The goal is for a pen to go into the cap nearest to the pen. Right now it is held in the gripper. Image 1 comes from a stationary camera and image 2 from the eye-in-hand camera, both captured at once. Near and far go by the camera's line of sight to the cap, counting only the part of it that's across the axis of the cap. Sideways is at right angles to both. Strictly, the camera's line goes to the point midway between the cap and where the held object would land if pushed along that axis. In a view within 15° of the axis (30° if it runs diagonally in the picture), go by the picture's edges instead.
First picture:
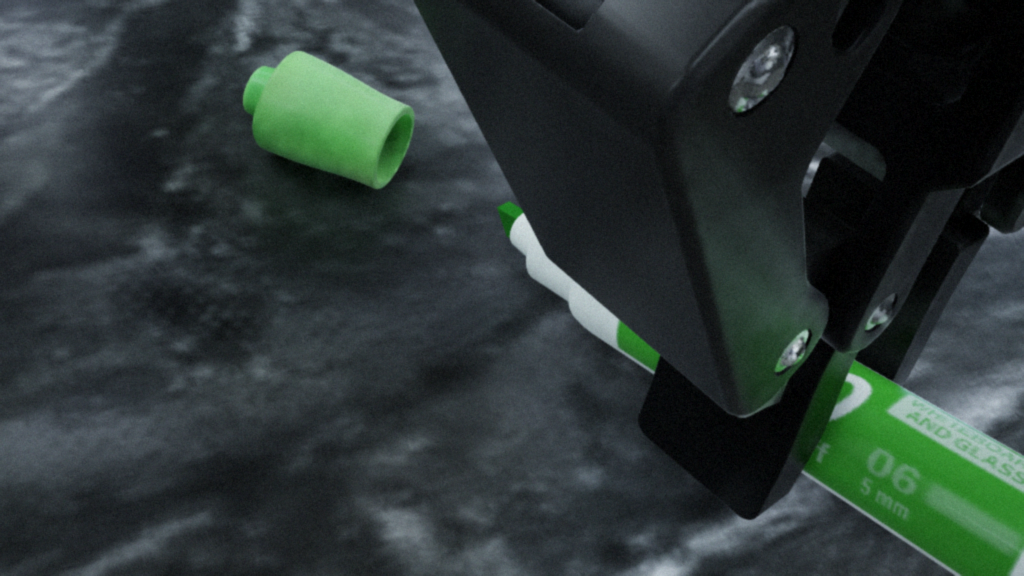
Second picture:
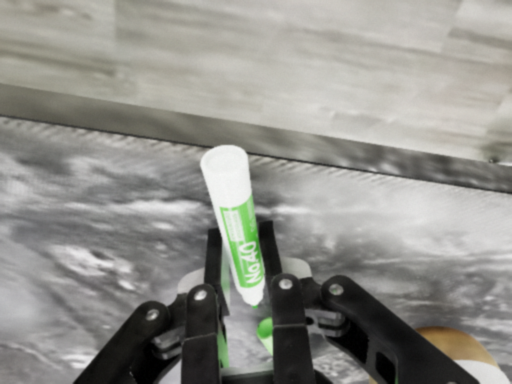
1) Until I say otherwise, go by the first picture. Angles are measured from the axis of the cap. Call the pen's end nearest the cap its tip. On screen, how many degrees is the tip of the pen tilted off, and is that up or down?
6°, up
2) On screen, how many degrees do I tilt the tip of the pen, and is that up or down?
6°, down
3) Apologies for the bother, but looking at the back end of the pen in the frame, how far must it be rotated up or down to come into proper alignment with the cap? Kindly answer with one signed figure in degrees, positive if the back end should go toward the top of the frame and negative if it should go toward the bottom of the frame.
+6°
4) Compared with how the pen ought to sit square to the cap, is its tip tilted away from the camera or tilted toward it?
Away from the camera
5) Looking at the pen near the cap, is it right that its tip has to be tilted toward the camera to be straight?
Yes
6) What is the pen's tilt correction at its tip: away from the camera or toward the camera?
The tip needs 26° toward the camera.
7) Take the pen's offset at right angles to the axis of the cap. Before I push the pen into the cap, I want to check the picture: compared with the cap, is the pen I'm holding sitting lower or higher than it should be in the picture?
lower
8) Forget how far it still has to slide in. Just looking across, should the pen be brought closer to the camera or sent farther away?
farther away
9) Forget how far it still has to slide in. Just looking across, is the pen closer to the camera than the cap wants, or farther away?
closer
